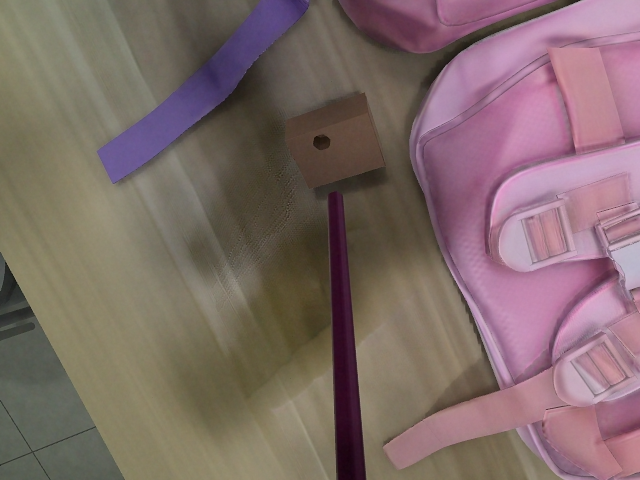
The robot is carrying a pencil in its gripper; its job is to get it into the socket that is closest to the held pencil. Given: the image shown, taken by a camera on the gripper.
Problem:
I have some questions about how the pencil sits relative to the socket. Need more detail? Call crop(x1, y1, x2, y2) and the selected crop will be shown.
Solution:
crop(260, 120, 400, 260)
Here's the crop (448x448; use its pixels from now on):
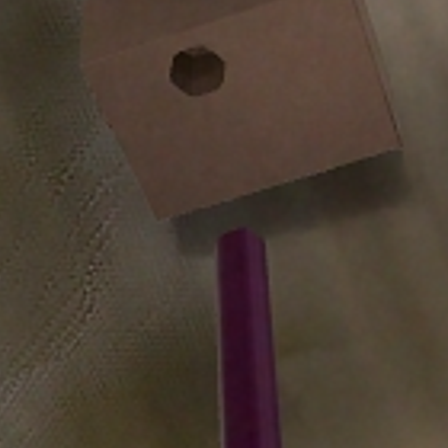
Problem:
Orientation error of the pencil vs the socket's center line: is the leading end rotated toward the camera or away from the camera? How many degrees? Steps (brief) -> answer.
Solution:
If it were straight, the pencil would be seen about 39° from end-on
It's seen about 35° from end-on
Its tail end leans 39 - 35 = 4° toward the camera, so its leading end points away from the camera
=> 4° away
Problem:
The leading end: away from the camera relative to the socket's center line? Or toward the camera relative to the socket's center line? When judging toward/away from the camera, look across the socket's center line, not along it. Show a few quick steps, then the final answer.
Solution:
Leading end at (239, 248), socket at (197, 71)
Gap along the axis ≈ 45.4 mm
Pushed straight in, it lands at (231, 87)
Its miss has a component of 16.6 px away from the camera
Scale that way ≈ 4.9 px/mm
Offset = 16.6 / 4.9 = 3.4 mm
=> away
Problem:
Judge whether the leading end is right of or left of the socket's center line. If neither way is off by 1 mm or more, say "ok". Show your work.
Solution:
Leading end at (239, 248), socket at (197, 71)
Gap along the axis ≈ 45.4 mm
Pushed straight in, it lands at (231, 87)
Its miss has a component of 33.4 px right
Scale that way ≈ 5.66 px/mm
Offset = 33.4 / 5.66 = 5.9 mm
=> right
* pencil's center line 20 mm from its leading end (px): (244, 328)
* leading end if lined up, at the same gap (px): (200, 232)
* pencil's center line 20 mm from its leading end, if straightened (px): (244, 335)
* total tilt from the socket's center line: 4°
